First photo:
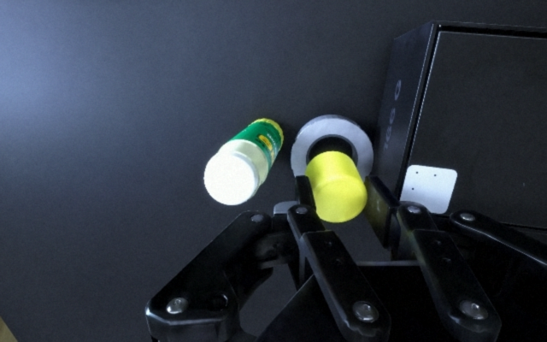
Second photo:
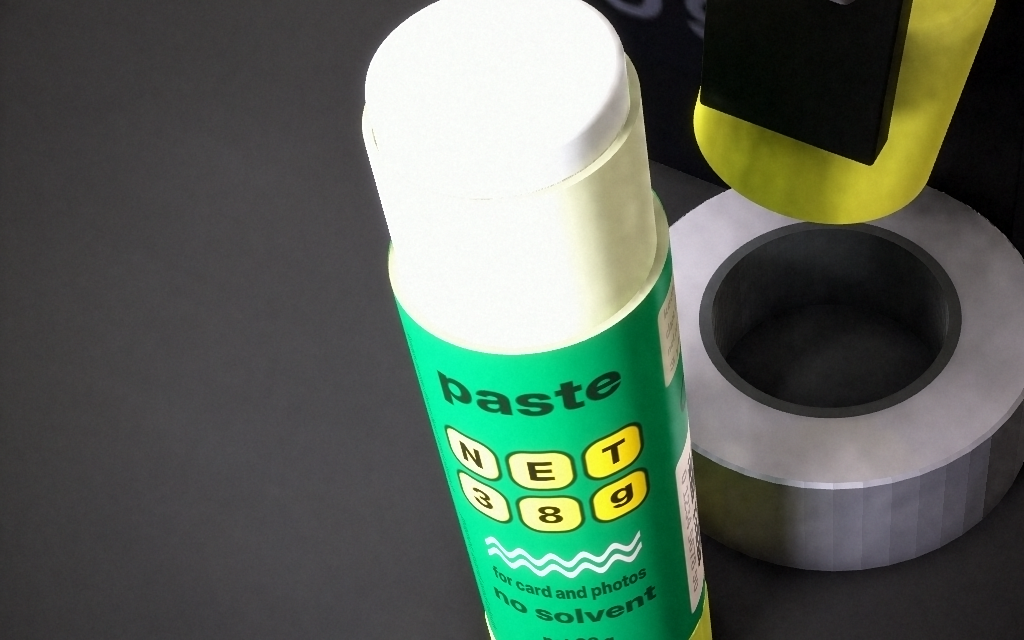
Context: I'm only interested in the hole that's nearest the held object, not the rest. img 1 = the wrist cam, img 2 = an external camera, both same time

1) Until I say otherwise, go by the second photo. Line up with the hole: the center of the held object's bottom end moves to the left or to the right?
right
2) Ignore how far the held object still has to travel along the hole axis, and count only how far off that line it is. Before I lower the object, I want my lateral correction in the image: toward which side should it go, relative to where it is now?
The right.
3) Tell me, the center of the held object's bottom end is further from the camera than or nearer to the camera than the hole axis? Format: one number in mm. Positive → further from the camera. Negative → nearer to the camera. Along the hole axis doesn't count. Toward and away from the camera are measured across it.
-2
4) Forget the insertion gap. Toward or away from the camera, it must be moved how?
Away from the camera
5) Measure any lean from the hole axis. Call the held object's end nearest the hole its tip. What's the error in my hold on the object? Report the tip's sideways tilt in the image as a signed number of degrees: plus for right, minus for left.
-13°
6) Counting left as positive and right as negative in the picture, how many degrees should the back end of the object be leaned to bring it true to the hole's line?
13°
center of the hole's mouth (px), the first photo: (331, 159)
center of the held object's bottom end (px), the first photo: (330, 173)
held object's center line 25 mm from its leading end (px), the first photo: (337, 196)
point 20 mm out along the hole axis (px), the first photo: (333, 167)
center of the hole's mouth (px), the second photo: (828, 314)
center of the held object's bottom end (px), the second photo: (812, 136)
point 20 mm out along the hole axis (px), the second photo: (828, 219)
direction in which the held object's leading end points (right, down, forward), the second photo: [-0.10, 0.64, 0.76]
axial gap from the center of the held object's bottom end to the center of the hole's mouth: 38 mm
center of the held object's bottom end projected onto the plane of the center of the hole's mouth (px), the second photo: (814, 326)
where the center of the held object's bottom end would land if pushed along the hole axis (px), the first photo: (327, 158)
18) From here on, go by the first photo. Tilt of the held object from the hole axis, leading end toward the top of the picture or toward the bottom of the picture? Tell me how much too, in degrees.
up, 12°
